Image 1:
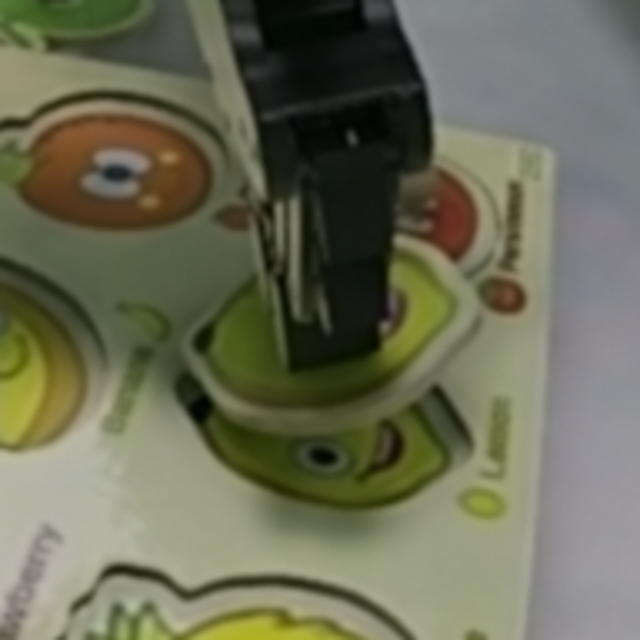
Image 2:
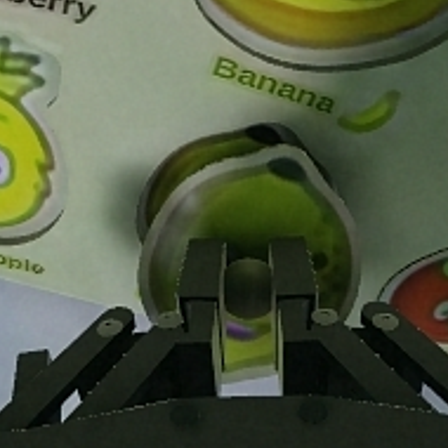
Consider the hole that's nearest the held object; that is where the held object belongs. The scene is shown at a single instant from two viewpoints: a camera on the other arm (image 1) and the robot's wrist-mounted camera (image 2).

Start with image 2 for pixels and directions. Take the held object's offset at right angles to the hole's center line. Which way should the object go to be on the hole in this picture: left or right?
left
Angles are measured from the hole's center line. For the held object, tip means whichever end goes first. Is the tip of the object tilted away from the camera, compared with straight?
Yes
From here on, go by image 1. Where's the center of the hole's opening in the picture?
(326, 413)
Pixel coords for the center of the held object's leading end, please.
(332, 336)
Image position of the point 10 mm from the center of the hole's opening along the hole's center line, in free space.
(334, 373)
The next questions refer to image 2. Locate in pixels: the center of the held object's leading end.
(249, 270)
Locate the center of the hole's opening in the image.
(238, 224)
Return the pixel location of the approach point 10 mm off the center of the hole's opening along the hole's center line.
(237, 252)
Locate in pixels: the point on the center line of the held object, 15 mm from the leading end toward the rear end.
(249, 296)
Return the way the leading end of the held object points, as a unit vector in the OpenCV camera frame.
[-0.06, -0.33, 0.94]
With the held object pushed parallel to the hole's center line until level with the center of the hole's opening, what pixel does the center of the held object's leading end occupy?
(249, 222)
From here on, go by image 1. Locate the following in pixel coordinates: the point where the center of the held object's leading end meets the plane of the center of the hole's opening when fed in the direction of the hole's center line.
(320, 403)
